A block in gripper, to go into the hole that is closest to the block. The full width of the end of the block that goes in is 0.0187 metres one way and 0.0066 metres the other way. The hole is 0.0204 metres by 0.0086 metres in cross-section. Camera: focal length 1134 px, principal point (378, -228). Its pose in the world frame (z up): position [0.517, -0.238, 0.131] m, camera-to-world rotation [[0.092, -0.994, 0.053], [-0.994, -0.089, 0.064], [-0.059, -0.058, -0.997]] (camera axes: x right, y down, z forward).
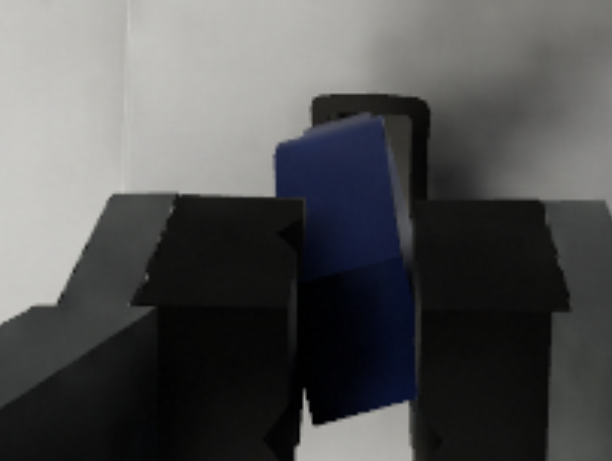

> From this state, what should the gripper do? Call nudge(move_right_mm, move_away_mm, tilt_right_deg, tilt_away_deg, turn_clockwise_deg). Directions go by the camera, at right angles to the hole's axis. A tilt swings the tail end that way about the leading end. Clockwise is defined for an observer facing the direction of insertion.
nudge(0.5, 2.0, -3, 1, 16)
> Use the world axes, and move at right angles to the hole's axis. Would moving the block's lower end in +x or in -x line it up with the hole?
-x
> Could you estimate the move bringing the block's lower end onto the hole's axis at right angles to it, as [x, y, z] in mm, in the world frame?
[-2.1, -0.3, 0.0]
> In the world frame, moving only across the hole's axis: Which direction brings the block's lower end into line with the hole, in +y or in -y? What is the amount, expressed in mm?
0 mm
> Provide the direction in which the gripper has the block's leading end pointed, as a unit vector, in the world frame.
[-0.01, 0.06, -1.00]
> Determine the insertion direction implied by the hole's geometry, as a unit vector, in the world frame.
[0.00, 0.00, -1.00]
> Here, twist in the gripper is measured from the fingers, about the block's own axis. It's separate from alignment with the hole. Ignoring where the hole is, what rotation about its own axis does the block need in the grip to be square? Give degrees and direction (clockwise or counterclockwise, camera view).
16° clockwise
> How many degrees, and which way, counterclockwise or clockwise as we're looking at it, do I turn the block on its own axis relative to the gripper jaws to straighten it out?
16 degrees clockwise
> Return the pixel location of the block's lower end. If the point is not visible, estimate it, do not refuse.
(362, 217)
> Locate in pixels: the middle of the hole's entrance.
(367, 216)
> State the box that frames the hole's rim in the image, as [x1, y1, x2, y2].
[322, 111, 412, 322]
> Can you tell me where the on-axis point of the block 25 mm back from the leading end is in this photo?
(358, 328)
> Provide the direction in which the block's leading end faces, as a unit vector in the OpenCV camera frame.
[0.00, 0.07, 1.00]
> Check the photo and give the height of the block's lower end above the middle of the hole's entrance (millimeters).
7 mm
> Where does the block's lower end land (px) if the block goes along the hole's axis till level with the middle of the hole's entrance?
(366, 195)
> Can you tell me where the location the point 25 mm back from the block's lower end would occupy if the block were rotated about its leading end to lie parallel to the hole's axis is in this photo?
(336, 331)
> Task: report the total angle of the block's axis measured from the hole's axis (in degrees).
4 degrees
